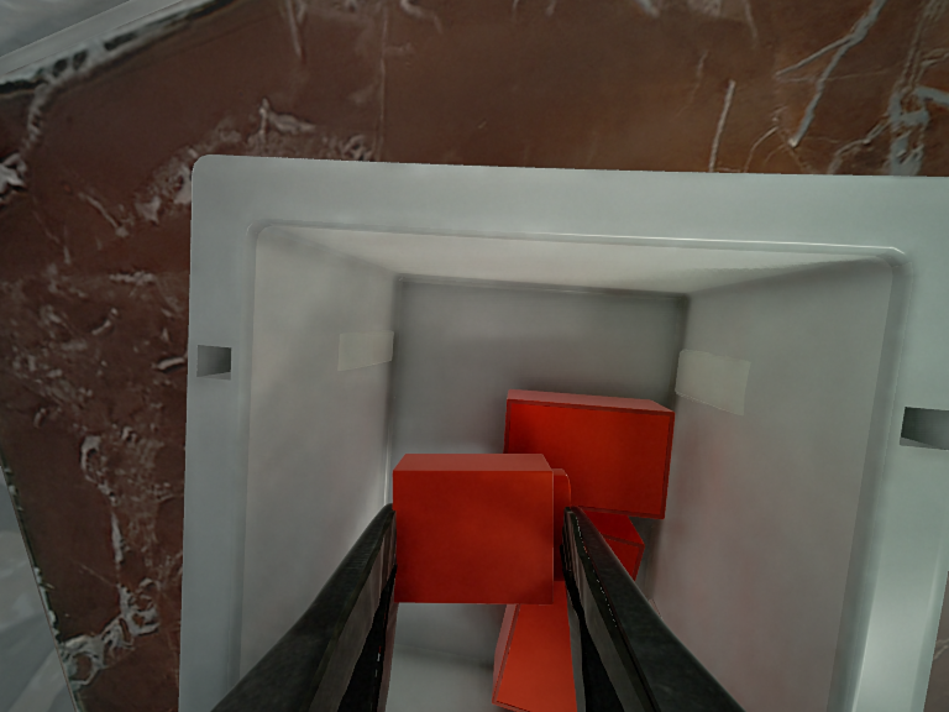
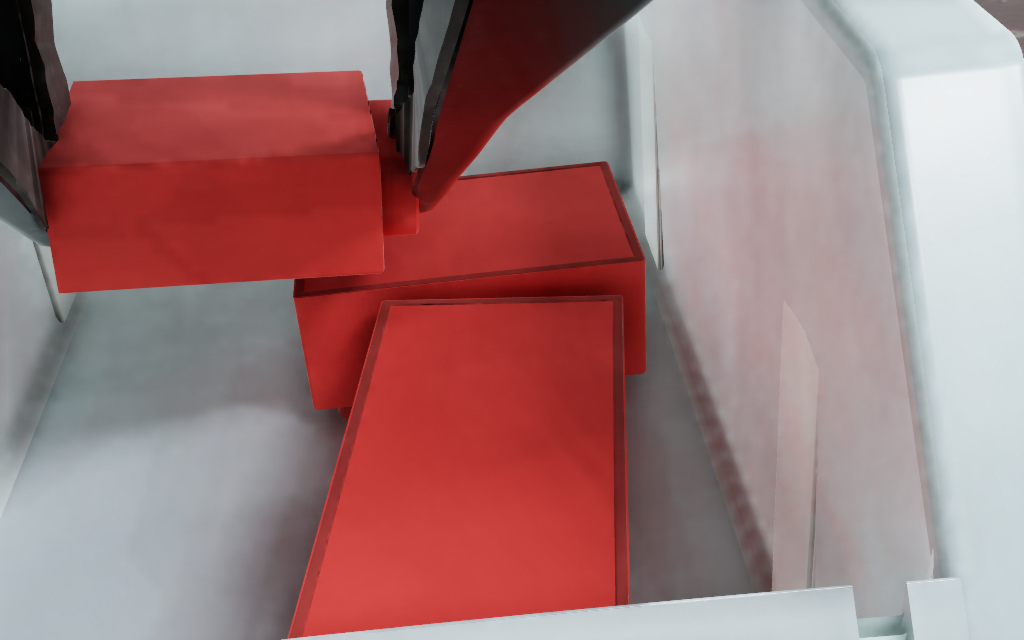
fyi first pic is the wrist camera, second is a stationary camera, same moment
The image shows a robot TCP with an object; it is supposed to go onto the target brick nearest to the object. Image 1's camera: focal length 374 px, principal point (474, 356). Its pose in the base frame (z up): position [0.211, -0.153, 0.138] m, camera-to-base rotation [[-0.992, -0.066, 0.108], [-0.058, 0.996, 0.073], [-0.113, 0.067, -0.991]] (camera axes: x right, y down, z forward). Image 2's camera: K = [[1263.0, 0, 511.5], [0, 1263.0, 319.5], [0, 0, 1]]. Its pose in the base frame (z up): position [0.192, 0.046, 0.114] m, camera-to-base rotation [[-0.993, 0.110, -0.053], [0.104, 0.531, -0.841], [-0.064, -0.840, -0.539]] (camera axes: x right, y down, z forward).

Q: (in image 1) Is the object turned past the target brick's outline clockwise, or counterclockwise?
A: counterclockwise
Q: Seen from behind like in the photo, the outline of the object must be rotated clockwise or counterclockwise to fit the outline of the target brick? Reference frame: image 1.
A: clockwise
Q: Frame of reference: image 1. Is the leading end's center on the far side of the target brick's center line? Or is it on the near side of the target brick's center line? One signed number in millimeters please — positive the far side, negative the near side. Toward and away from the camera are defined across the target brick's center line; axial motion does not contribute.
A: +9.1
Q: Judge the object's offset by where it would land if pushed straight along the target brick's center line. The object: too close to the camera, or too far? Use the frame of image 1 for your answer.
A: Too far
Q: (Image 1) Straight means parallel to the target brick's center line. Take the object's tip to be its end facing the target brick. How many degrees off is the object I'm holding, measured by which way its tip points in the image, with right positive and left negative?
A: -5.2°
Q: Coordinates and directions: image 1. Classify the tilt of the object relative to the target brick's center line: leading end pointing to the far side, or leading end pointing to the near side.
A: Far side
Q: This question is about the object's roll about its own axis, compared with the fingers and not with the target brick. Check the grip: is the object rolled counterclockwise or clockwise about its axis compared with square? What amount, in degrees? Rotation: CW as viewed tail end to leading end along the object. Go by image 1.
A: Clockwise, 0.7°
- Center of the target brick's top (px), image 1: (584, 458)
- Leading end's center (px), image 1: (474, 509)
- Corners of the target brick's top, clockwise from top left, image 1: (506, 398), (676, 411), (665, 520), (499, 502)
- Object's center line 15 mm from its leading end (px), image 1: (472, 536)
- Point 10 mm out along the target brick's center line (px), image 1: (591, 471)
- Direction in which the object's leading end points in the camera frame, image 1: [0.03, -0.01, 1.00]
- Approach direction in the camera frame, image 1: [0.11, -0.07, 0.99]
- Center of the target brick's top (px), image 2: (462, 223)
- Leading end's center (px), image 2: (228, 229)
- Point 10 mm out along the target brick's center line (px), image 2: (456, 161)
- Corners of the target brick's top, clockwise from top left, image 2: (300, 191), (608, 159), (648, 260), (291, 299)
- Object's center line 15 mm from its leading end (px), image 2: (216, 120)
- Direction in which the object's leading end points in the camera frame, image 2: [-0.01, 0.88, 0.48]
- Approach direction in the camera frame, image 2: [0.06, 0.84, 0.54]
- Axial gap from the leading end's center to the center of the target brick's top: 10.3 mm
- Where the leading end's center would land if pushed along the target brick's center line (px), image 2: (242, 296)
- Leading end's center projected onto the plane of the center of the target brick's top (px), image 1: (478, 494)
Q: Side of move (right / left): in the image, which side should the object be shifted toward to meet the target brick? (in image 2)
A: Right
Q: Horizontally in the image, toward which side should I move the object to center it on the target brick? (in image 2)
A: The right.
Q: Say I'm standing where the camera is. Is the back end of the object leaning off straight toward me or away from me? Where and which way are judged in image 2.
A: Away
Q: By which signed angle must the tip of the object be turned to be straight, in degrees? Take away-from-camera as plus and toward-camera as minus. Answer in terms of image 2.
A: +3.1°
